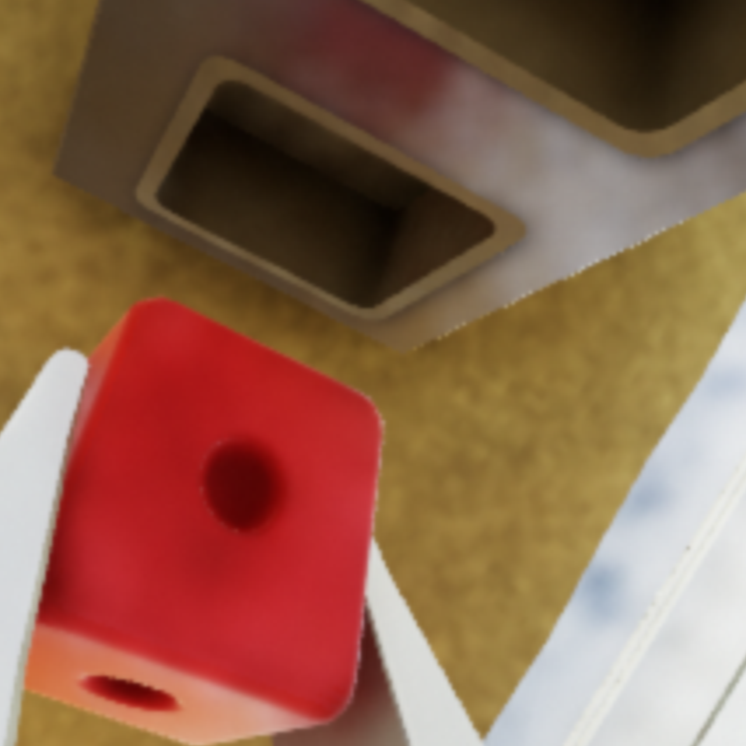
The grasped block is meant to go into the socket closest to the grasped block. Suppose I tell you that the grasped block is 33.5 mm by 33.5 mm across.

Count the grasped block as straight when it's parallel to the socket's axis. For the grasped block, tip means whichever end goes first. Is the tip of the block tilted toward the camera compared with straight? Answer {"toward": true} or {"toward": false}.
{"toward": false}
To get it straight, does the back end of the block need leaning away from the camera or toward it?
Away from the camera
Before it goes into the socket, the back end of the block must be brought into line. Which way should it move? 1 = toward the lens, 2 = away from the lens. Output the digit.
2
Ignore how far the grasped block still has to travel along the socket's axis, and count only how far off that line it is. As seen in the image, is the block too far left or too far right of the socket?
Too far left
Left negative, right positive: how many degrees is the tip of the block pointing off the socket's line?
-6.1°
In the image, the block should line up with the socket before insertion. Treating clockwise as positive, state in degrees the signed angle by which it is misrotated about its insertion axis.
+5.1°
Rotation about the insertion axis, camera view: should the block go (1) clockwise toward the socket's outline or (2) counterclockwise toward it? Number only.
2
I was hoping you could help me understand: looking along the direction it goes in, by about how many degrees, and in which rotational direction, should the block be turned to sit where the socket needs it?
5.1° counterclockwise
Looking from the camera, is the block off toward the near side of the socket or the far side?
Far side
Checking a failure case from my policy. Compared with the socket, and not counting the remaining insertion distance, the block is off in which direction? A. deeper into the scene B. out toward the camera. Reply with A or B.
A
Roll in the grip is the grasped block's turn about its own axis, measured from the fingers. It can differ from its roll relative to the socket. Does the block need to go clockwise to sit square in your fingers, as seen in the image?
Yes
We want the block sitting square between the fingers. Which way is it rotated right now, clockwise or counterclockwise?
Right now it's rotated counterclockwise, by 3.2°.
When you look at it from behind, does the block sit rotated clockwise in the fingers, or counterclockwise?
counterclockwise
